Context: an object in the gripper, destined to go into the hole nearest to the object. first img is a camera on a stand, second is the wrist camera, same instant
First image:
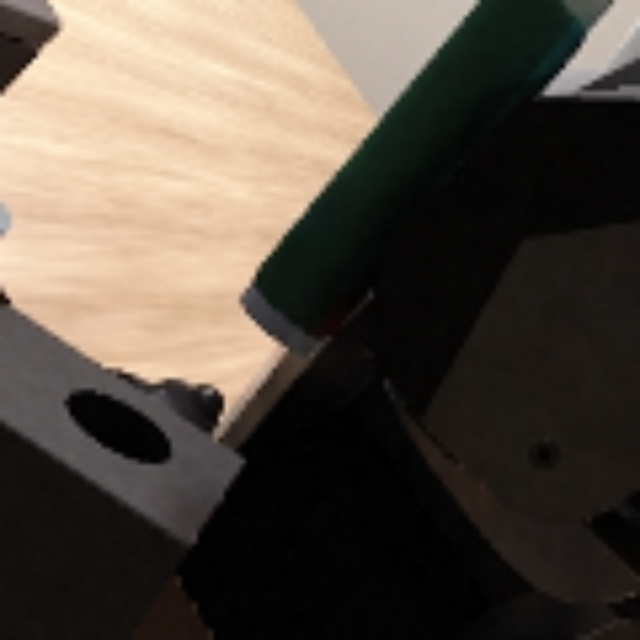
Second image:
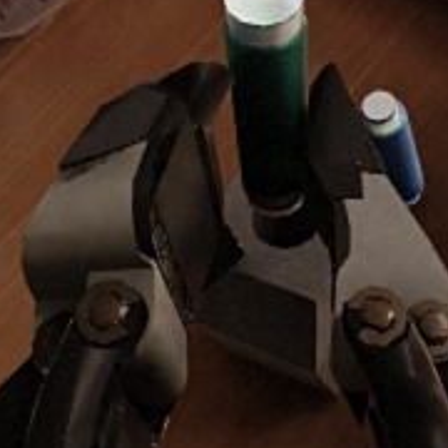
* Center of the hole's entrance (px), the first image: (120, 426)
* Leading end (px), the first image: (273, 327)
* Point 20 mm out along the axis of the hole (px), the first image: (180, 325)
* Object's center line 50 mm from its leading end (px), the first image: (491, 69)
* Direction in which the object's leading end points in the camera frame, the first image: [-0.63, 0.73, 0.26]
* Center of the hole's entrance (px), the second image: (285, 219)
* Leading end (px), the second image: (275, 193)
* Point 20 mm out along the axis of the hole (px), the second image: (283, 173)
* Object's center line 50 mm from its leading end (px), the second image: (267, 60)
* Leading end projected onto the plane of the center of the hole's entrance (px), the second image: (278, 257)
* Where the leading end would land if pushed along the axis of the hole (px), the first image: (188, 460)
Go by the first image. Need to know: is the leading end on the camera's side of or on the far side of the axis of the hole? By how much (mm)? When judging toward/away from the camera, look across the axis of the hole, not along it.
Far side, 2.7 mm
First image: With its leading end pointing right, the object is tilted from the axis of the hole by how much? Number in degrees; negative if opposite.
-7.8
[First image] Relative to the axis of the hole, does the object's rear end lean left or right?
Right
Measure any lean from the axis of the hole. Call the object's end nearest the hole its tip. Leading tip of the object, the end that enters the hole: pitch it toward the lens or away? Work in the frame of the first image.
Away
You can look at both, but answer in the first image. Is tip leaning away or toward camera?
toward
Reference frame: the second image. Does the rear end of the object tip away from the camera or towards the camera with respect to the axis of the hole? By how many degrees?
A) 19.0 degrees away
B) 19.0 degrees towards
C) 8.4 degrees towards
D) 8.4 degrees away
C
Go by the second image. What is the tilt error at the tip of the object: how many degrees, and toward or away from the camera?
8.4° away from the camera
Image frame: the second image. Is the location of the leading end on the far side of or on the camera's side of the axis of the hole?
Camera's side
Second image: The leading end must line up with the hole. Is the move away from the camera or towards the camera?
Away
